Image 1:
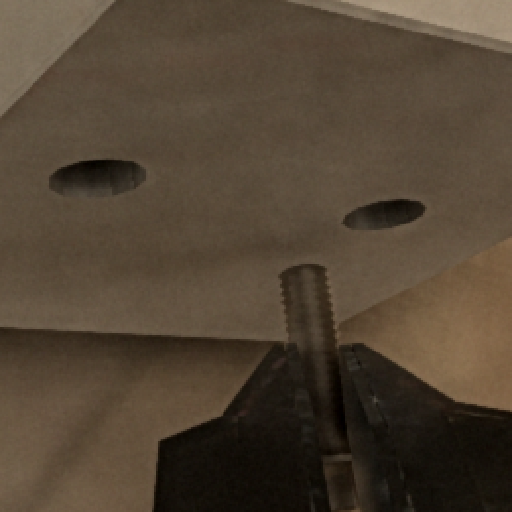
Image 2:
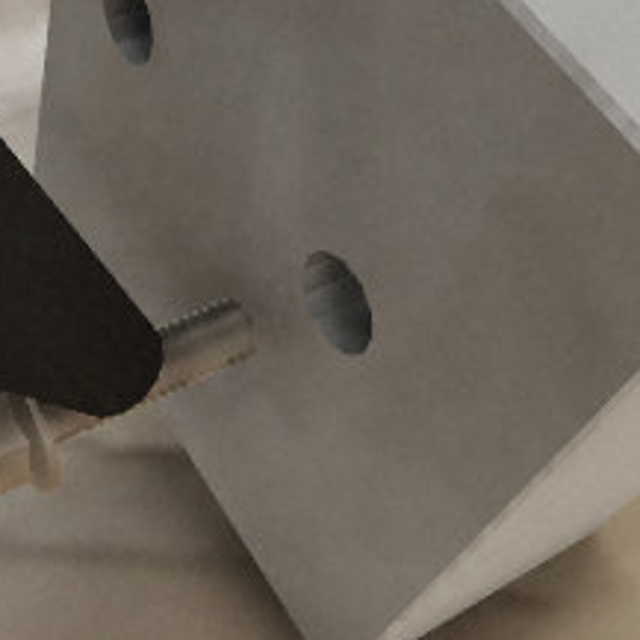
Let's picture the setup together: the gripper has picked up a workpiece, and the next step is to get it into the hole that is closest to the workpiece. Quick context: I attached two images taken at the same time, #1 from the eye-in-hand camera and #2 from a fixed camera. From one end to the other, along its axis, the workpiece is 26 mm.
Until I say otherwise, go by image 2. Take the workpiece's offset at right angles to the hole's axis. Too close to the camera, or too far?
Too far.
